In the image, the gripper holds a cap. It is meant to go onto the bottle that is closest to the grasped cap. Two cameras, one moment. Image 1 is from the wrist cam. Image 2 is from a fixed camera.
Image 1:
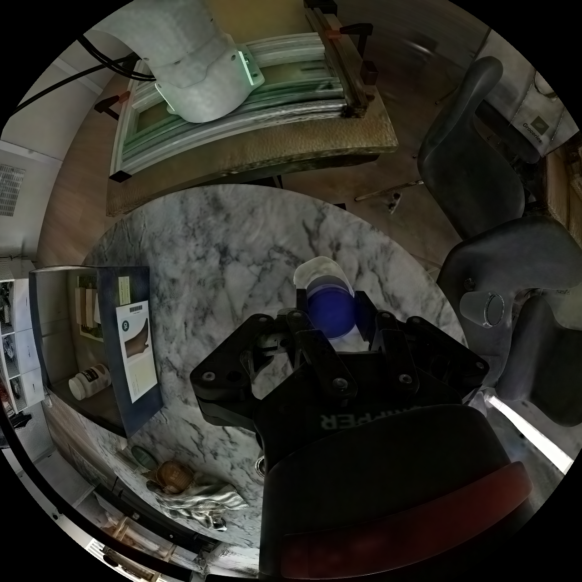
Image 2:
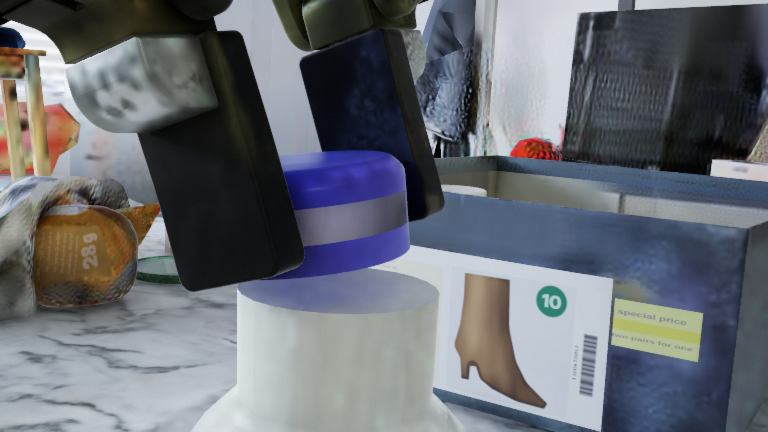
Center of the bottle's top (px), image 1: (327, 298)
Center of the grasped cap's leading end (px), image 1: (328, 308)
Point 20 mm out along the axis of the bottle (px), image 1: (329, 301)
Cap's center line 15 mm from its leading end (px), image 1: (331, 314)
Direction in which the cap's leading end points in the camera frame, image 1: [0.01, -0.20, 0.98]
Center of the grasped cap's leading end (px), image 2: (304, 256)
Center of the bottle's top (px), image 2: (339, 287)
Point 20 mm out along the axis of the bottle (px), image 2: (344, 175)
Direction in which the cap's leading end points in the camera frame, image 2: [0.09, 0.98, 0.16]
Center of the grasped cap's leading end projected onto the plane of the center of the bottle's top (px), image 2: (303, 280)
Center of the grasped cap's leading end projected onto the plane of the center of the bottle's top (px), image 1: (327, 307)
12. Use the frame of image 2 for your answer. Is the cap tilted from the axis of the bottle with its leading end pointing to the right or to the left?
Right
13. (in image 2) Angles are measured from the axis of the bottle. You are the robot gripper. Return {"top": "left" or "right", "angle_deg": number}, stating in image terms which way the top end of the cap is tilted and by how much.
{"top": "left", "angle_deg": 8}
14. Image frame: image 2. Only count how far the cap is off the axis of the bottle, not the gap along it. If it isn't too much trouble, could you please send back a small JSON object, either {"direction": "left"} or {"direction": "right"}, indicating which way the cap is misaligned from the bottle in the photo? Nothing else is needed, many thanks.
{"direction": "left"}
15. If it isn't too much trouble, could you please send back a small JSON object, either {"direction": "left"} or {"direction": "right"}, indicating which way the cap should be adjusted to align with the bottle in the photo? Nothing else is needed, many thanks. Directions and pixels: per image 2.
{"direction": "right"}
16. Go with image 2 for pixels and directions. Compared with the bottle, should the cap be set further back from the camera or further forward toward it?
Further forward
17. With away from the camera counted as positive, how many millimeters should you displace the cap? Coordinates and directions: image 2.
-4.2 mm
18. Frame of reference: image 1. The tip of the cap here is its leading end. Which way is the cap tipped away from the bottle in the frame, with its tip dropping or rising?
rising
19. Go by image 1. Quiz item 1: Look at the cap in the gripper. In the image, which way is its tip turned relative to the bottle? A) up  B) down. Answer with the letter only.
A
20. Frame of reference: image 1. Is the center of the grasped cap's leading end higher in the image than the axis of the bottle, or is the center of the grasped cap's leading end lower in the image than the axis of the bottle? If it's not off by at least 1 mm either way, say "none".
Lower
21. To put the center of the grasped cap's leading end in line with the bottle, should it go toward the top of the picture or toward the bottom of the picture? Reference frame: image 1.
Up
